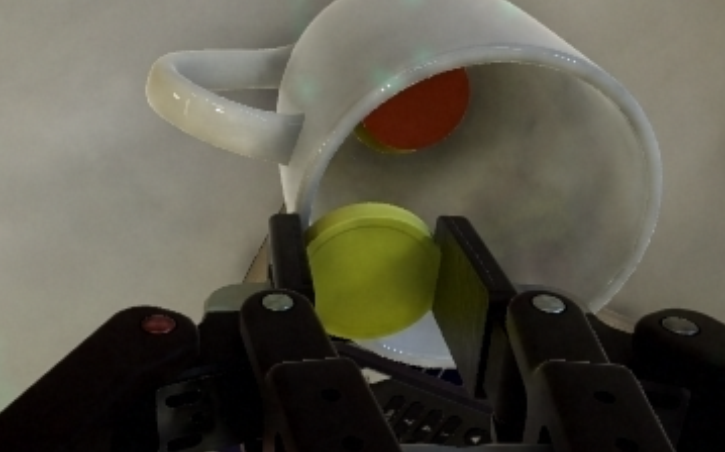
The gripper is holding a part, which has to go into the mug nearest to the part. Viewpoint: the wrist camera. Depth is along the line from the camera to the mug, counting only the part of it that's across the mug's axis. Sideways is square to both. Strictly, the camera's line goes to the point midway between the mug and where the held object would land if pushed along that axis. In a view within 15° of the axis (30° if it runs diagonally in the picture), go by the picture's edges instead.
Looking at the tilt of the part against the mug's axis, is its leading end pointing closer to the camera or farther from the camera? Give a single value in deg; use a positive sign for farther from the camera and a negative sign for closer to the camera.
-2
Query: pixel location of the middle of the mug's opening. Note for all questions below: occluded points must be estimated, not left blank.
(478, 225)
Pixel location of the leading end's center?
(364, 265)
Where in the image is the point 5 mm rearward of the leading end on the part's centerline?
(367, 279)
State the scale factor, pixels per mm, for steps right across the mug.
4.6
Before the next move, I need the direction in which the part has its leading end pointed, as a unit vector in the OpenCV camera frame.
[-0.03, -0.51, 0.86]
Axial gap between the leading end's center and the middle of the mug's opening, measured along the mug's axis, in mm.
6 mm
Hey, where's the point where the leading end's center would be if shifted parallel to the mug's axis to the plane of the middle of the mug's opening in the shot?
(359, 252)
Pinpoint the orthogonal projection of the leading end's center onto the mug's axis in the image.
(486, 238)
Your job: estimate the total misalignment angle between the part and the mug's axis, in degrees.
3 degrees
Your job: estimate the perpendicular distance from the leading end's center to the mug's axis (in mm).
27 mm
